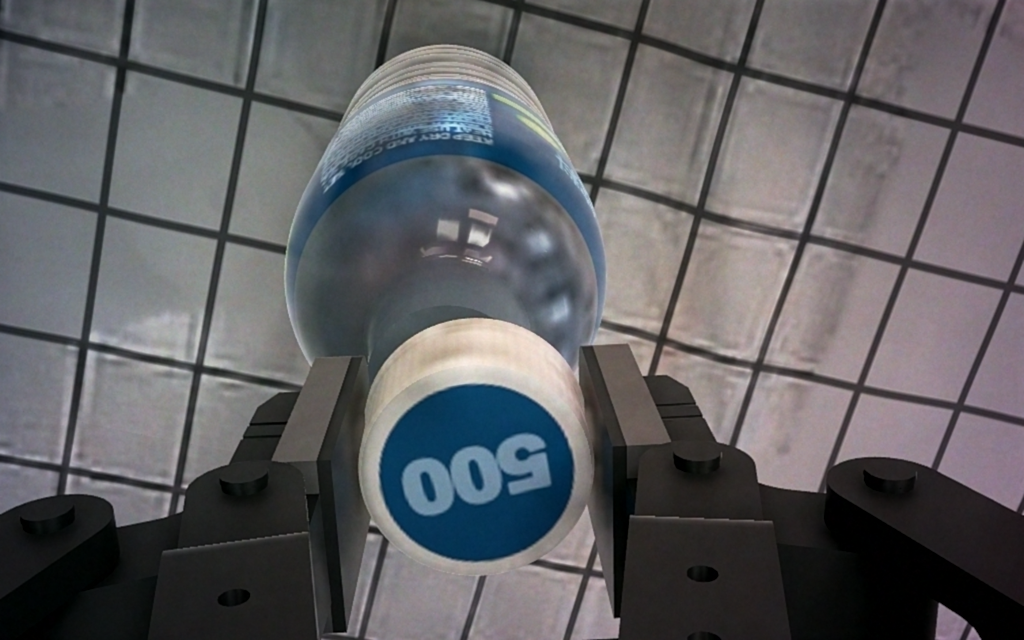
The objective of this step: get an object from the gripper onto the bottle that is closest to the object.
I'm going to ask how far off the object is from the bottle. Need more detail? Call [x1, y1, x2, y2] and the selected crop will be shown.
[280, 220, 620, 560]
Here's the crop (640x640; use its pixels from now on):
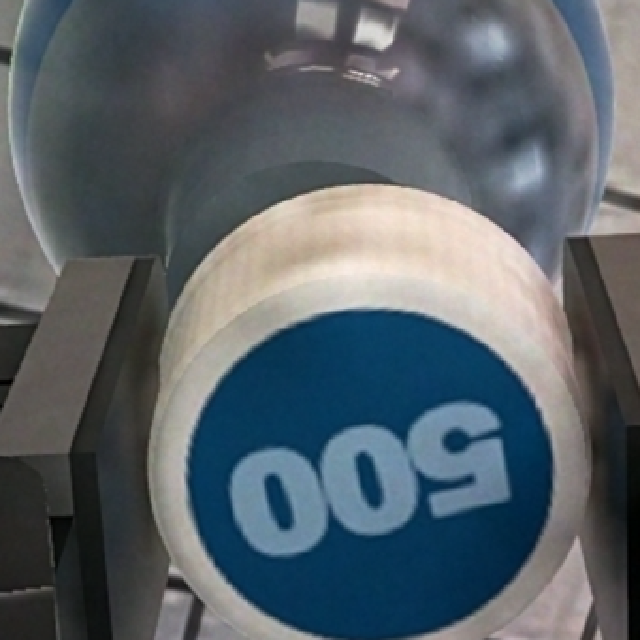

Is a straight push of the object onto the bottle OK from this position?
Not yet. Swing the object's back end 2° farther from the camera, pivoting on its leading end. Shift the object 3.9 mm left. Then slide it straight on.
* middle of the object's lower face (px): [368, 381]
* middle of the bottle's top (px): [315, 305]
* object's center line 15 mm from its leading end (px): [370, 466]
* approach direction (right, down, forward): [-0.06, -0.34, 0.94]
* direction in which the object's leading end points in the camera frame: [-0.04, -0.30, 0.95]
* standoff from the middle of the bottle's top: 14.9 mm
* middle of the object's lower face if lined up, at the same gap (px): [316, 382]
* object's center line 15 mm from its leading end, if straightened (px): [374, 474]
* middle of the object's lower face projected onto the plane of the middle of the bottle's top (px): [363, 305]
